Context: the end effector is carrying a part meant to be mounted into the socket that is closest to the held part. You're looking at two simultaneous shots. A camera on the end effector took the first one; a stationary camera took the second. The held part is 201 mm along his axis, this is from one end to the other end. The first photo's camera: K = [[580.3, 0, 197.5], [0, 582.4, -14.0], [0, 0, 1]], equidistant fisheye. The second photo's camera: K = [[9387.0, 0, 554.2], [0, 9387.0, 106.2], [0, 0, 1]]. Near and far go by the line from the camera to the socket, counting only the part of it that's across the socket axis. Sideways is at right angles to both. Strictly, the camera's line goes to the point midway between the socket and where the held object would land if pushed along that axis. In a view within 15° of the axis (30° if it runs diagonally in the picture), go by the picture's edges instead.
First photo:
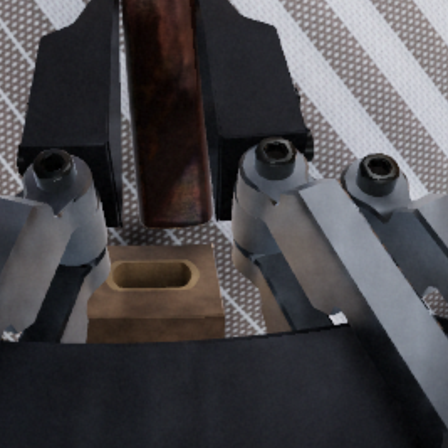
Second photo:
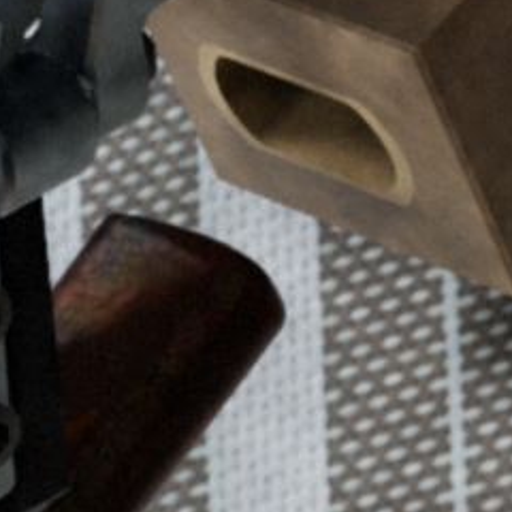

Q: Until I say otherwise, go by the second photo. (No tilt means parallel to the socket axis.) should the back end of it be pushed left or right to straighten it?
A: left
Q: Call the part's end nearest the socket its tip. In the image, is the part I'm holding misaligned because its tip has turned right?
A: No
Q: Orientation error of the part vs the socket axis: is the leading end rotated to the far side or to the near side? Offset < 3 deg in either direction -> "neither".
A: neither
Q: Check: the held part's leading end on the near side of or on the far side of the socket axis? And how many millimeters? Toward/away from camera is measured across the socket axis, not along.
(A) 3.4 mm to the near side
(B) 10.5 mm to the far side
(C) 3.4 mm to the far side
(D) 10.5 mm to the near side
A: B
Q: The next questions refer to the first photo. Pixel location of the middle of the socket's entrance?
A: (151, 274)
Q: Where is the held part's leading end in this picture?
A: (176, 224)
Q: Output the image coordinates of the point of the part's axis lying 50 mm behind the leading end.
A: (161, 21)
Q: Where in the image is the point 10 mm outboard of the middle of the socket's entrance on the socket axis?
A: (150, 240)
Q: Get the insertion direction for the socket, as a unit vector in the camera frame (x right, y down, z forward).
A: [0.00, 0.99, 0.14]
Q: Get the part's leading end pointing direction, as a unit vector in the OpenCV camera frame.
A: [0.06, 1.00, 0.07]
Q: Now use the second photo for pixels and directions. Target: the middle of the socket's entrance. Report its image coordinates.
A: (305, 124)
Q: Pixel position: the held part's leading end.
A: (209, 250)
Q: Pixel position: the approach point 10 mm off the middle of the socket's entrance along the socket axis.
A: (228, 209)
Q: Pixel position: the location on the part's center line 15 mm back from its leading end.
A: (106, 390)
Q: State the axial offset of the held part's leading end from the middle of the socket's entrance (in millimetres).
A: 9.3 mm
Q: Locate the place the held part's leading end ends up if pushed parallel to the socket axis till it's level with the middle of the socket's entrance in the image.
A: (280, 172)
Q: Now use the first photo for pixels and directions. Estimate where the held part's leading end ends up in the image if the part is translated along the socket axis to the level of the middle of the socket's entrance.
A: (177, 254)
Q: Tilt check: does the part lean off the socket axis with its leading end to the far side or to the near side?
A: Near side
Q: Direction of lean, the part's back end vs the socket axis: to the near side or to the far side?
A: Far side
